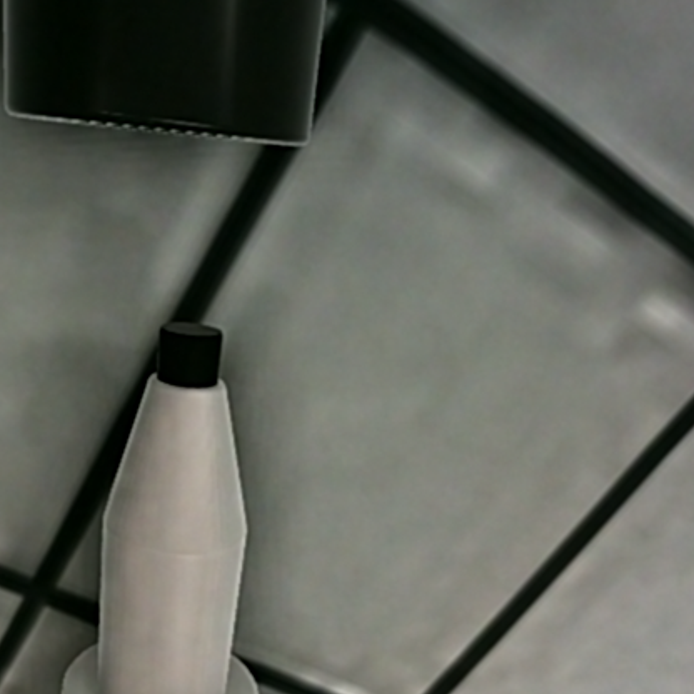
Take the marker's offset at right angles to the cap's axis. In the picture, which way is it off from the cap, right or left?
right
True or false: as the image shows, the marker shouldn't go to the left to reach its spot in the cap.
False
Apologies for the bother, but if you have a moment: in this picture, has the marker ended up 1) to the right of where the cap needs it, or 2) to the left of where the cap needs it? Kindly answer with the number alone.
1
